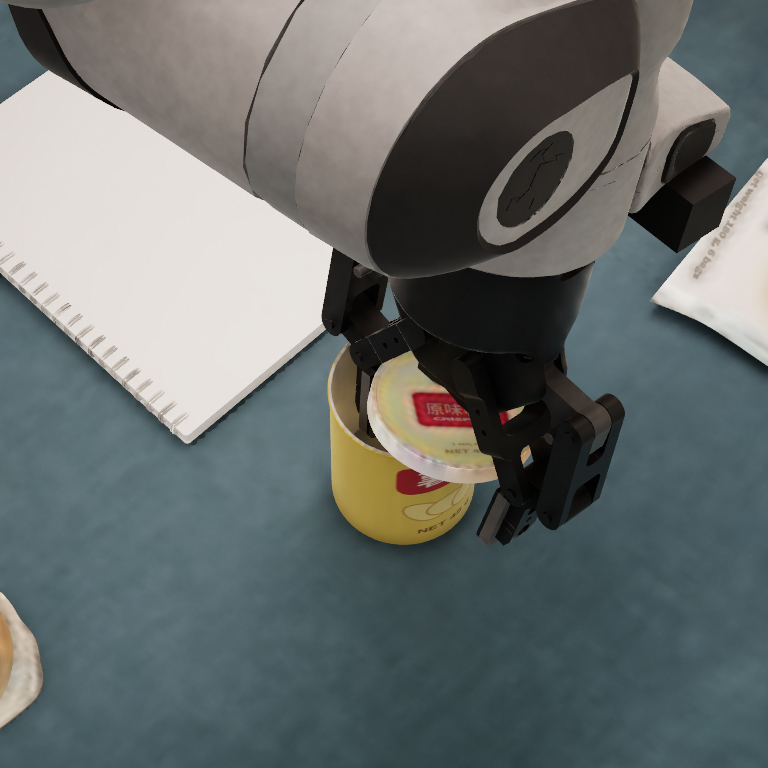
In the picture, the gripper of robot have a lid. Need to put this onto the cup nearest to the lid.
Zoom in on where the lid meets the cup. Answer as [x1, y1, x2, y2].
[350, 200, 740, 590]
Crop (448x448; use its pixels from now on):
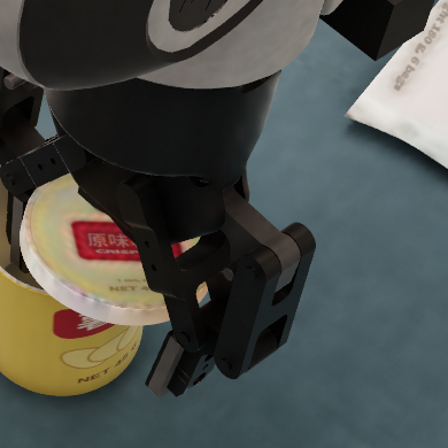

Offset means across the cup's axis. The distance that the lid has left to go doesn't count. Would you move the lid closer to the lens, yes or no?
No

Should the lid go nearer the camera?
No

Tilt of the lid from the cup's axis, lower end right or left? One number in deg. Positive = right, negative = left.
-8.7

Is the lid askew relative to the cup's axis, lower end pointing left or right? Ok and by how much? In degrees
8.7° left

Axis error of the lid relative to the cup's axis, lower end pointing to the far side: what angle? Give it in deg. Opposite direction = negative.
-14.5

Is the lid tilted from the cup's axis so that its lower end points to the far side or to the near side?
Near side
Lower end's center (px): [117, 250]
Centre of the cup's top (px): [65, 215]
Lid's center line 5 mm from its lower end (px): [120, 240]
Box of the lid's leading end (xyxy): [19, 179, 213, 325]
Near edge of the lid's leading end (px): [117, 324]
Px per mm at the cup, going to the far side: 2.4
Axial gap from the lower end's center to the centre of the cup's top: 13 mm
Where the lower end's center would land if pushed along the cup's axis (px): [115, 267]
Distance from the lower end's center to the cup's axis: 28 mm
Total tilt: 16.9°
